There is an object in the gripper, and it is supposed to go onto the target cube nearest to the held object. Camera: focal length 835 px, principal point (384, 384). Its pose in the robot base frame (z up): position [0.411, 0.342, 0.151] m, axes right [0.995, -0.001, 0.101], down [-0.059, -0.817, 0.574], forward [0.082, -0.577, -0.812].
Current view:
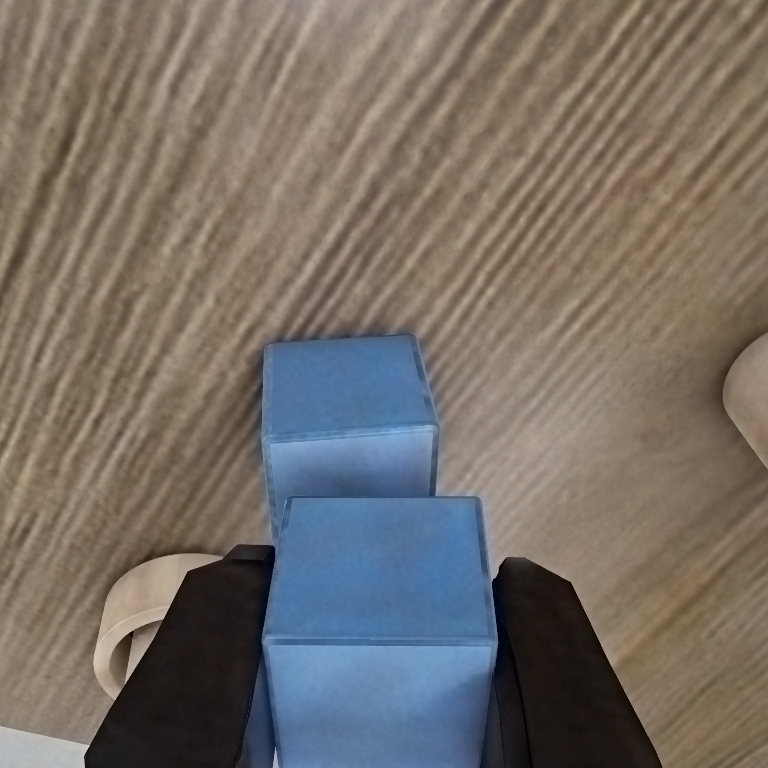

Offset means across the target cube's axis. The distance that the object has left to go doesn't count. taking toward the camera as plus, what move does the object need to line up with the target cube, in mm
+2.1 mm
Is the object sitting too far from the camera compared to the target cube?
Yes
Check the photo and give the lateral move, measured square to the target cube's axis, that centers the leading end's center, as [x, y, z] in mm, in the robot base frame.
[-3.9, 1.9, 0.0]
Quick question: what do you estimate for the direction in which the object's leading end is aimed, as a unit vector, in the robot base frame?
[0.12, -0.01, -0.99]
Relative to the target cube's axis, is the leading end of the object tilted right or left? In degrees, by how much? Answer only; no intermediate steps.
7° right
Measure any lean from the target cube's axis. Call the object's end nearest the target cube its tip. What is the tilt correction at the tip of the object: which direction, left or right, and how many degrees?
Left, 7°
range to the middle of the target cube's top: 14.4 cm
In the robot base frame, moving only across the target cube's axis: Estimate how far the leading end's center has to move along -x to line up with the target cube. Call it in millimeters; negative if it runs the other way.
+3.9
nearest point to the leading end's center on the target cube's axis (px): (359, 557)
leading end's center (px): (383, 563)
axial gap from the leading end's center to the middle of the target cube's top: 12.7 mm
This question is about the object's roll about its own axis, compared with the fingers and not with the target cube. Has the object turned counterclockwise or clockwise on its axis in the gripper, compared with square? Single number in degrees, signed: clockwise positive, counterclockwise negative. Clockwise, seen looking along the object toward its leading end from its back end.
-1
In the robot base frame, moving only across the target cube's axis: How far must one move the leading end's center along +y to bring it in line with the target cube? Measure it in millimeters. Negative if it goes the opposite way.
+1.9
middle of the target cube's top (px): (353, 501)
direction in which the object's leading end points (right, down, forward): [0.02, -0.57, 0.82]
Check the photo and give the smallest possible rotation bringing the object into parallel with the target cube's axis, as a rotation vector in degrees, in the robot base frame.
[1, 7, 0]
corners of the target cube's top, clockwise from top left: (259, 436), (441, 425), (435, 558), (274, 570)
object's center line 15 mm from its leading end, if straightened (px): (394, 640)
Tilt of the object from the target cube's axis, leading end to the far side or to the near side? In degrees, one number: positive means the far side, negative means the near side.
+1
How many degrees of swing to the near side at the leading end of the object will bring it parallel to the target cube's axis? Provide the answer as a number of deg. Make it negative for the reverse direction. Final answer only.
+1
